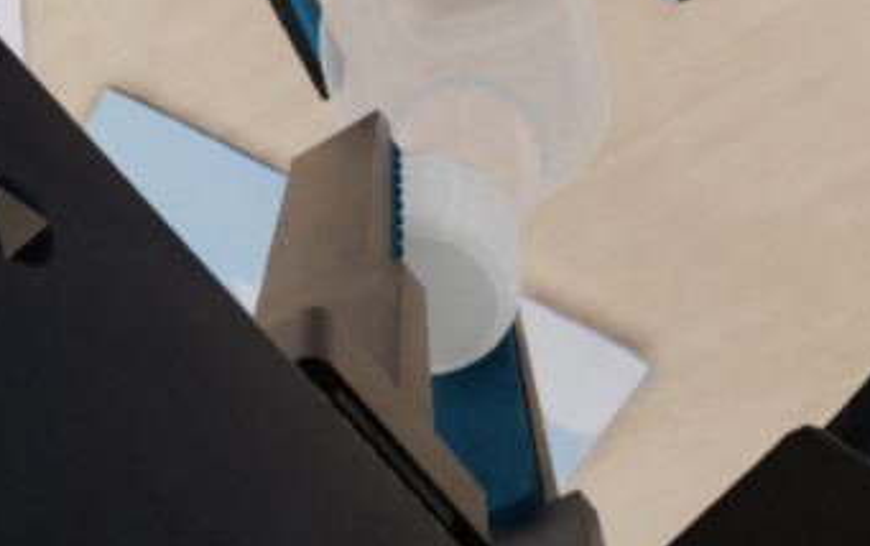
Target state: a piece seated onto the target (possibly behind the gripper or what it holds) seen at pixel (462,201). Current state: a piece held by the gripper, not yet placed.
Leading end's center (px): [421, 224]
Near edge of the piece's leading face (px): [424, 144]
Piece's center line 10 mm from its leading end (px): [417, 259]
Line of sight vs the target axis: 27.8°
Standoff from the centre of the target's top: 4 mm
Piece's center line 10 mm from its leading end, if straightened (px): [418, 254]
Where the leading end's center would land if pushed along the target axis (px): [422, 212]
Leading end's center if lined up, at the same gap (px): [462, 213]
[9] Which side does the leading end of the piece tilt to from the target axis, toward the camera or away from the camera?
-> Toward
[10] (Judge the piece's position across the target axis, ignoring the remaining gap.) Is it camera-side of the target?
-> No.
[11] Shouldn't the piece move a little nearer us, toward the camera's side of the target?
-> Yes
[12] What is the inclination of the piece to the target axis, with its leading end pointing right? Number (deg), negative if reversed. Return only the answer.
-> +0.7
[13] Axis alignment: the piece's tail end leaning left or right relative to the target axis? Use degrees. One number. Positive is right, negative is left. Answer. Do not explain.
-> -0.7
